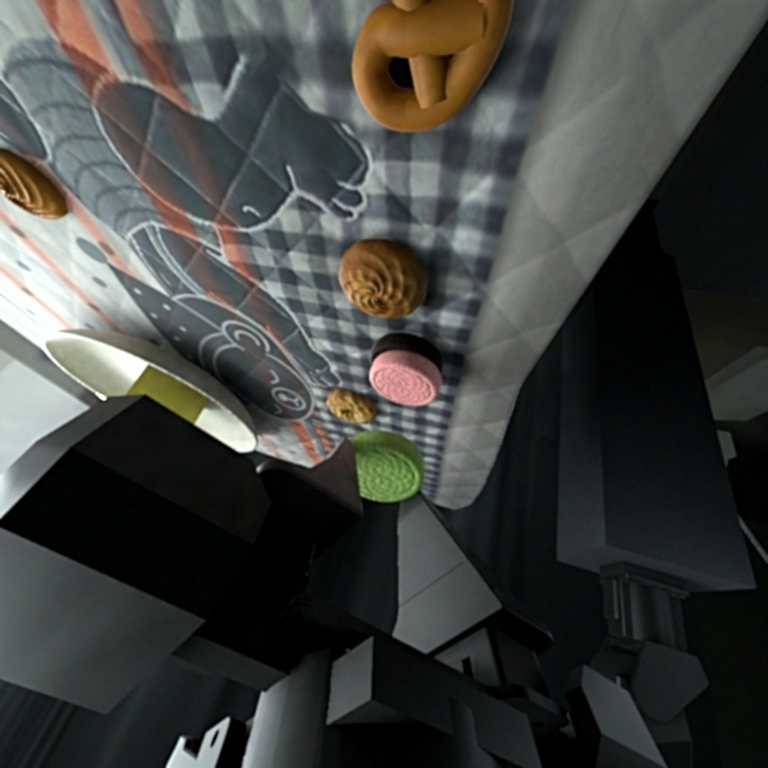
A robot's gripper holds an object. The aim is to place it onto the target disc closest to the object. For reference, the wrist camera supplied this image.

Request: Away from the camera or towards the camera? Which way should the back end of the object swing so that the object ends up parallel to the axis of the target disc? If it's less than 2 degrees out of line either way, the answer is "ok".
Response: away
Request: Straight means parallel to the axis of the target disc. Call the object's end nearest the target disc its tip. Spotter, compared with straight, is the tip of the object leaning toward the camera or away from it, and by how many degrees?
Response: Away from the camera, 23°
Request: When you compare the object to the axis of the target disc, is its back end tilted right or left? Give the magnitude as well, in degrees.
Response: right, 4 degrees
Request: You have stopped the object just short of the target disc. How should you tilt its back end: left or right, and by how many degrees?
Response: Left, 4°
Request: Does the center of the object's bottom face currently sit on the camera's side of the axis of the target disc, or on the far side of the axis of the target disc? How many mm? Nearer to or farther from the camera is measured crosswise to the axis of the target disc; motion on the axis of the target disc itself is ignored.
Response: far side, 6.1 mm
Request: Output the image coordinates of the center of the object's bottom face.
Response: x=383, y=460
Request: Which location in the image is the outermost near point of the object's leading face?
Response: x=391, y=430
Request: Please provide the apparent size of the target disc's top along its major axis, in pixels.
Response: 70 px
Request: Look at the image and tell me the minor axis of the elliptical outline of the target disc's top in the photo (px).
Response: 37 px
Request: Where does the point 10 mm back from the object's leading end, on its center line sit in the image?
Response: x=380, y=475
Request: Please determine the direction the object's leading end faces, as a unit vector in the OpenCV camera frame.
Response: [0.15, -0.56, 0.81]
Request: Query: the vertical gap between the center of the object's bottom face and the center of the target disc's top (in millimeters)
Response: 40.3 mm
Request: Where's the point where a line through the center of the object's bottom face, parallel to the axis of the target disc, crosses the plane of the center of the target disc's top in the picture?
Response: x=404, y=394
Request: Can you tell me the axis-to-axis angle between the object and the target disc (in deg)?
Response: 23 degrees
